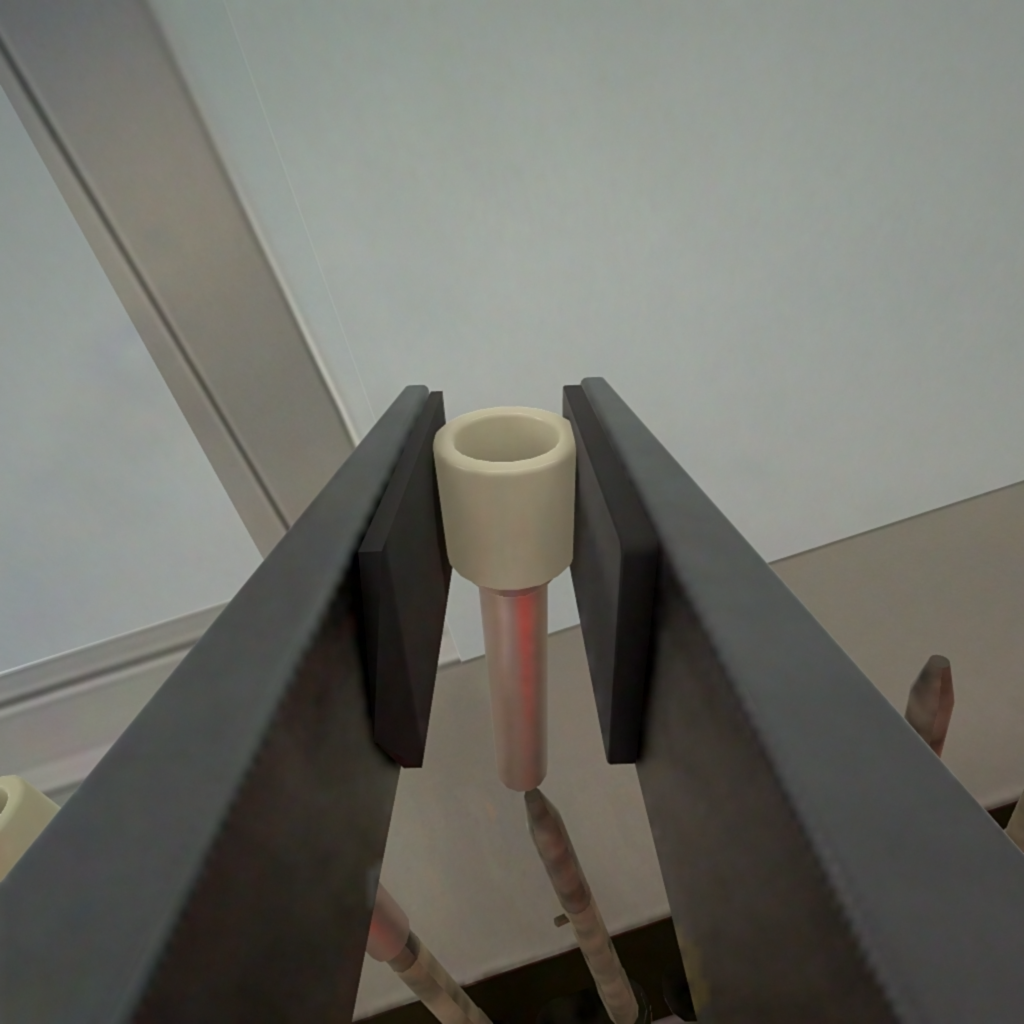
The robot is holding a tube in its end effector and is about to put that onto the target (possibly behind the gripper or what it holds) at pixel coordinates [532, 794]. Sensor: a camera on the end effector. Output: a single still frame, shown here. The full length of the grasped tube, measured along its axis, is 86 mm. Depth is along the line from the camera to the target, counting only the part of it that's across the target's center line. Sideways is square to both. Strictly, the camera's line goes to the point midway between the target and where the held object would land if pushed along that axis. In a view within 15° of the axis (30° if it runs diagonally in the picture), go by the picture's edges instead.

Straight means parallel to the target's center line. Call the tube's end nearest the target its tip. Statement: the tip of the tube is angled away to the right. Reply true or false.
false

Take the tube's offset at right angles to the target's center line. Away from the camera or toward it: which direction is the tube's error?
Away from the camera.

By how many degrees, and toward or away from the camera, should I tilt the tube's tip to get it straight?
7 degrees, toward the camera.

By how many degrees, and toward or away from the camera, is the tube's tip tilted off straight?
7 degrees, away from the camera.
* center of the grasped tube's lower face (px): (522, 766)
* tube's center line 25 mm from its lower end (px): (518, 700)
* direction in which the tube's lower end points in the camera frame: [0.04, 0.83, 0.56]
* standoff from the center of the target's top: 5.6 mm
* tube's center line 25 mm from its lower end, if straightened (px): (493, 698)
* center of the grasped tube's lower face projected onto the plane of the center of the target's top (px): (527, 779)
